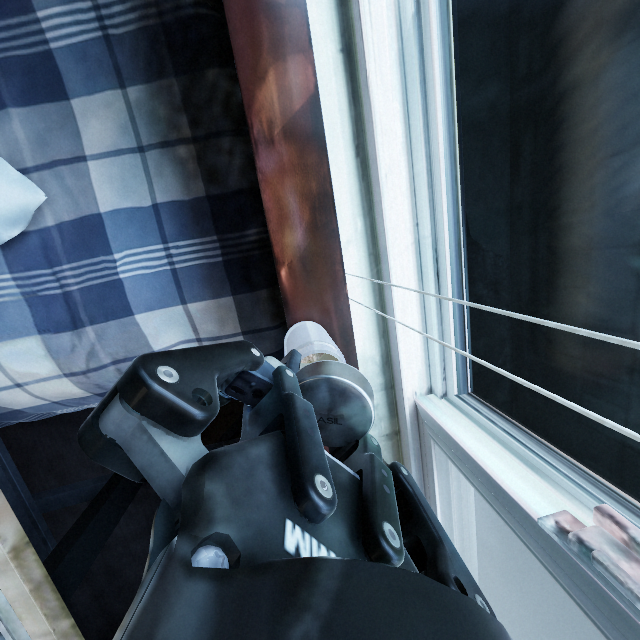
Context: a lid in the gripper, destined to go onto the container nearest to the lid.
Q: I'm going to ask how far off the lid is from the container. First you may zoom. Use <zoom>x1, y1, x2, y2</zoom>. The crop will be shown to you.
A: <zoom>230, 290, 420, 480</zoom>
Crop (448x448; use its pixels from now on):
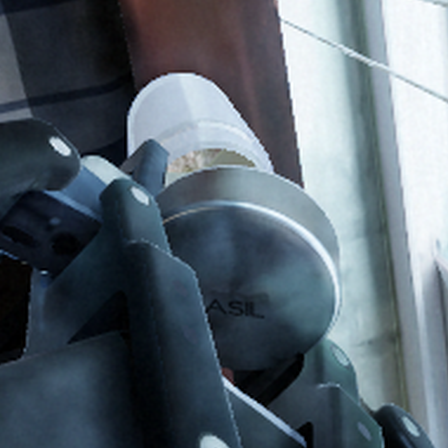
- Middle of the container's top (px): (209,208)
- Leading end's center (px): (238,249)
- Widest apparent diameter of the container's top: 142 px
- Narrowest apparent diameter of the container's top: 129 px
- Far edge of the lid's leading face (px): (268,323)
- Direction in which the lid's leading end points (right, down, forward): [0.14, -0.41, 0.90]
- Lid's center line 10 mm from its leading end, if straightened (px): (246,272)
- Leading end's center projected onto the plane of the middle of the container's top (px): (216,194)

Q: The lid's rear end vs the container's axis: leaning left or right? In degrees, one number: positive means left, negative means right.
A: +19

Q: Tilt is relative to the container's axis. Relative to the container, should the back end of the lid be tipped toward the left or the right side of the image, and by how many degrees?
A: Toward the right side, 19 degrees

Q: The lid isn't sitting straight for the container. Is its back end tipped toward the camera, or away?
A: Away

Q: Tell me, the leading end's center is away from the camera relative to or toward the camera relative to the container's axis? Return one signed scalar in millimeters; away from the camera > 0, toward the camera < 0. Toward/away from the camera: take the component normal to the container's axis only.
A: -3.2
